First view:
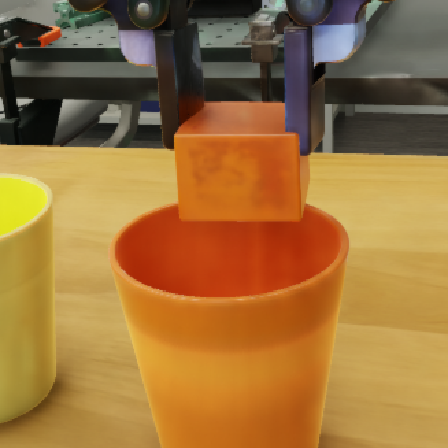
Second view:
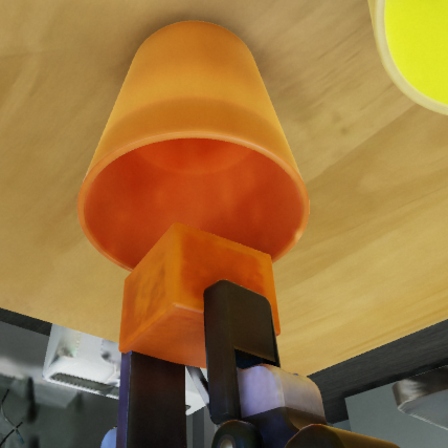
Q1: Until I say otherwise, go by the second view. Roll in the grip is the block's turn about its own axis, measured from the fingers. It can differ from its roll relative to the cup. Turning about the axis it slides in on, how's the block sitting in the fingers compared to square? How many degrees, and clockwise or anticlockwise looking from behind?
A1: 10 degrees anticlockwise
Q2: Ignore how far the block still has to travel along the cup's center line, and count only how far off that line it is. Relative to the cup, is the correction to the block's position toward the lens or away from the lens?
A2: Toward the lens
